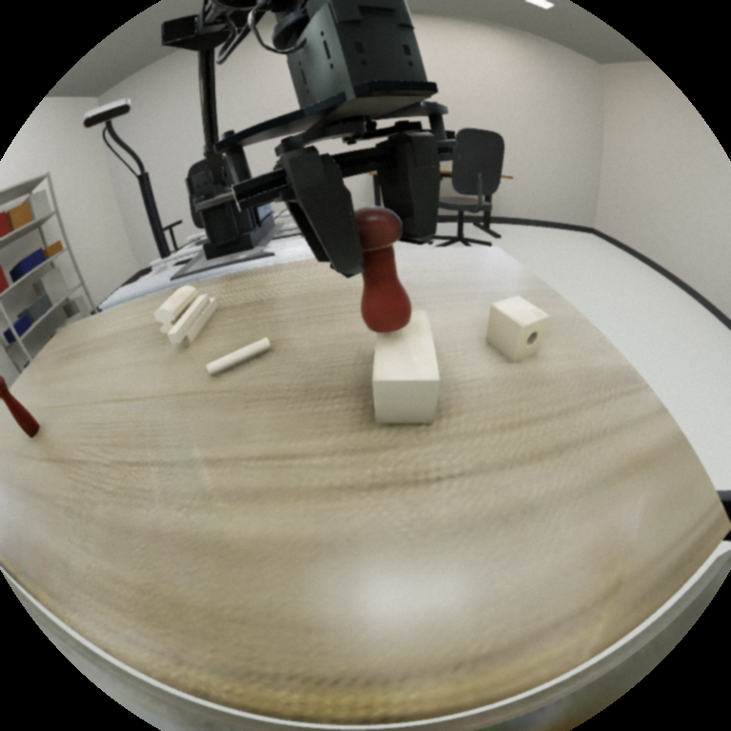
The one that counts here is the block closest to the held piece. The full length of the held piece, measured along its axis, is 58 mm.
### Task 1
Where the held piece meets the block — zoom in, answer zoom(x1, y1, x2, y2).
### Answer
zoom(210, 190, 530, 510)
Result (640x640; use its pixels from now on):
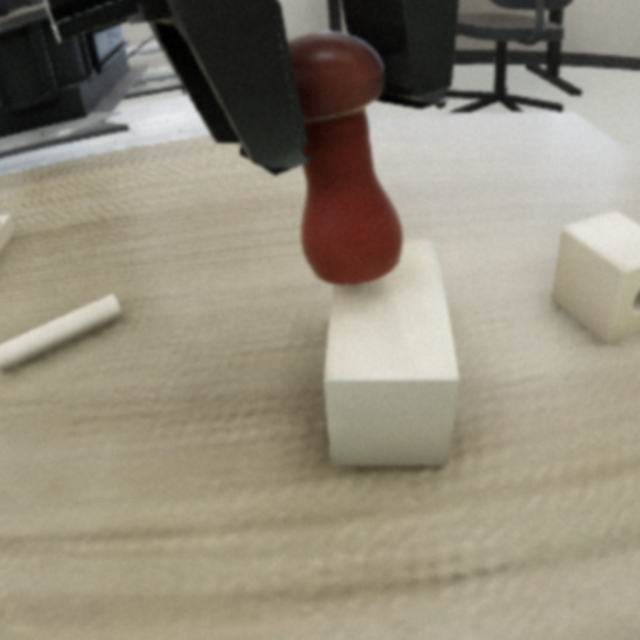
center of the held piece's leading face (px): (356, 261)
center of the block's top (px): (388, 297)
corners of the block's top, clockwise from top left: (336, 239), (435, 238), (460, 379), (322, 380)
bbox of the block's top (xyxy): [322, 238, 460, 380]
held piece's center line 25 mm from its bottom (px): (339, 170)
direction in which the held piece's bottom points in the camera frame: [0.20, 0.77, 0.61]
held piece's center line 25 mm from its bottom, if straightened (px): (352, 170)
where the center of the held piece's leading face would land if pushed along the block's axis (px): (357, 285)
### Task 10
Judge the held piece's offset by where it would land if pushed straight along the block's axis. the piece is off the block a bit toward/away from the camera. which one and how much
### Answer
away, 5.5 mm
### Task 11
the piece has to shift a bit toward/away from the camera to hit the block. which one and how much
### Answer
toward, 5.5 mm
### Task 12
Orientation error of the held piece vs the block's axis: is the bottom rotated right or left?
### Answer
right
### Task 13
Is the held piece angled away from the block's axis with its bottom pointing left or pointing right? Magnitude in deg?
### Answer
right, 7°
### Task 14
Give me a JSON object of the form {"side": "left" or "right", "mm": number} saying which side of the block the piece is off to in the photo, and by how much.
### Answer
{"side": "left", "mm": 8.0}
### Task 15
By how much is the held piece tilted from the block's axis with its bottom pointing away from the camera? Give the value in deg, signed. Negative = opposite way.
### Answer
-2
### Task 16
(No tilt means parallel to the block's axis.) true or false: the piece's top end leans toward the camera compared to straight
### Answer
false
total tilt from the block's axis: 7°
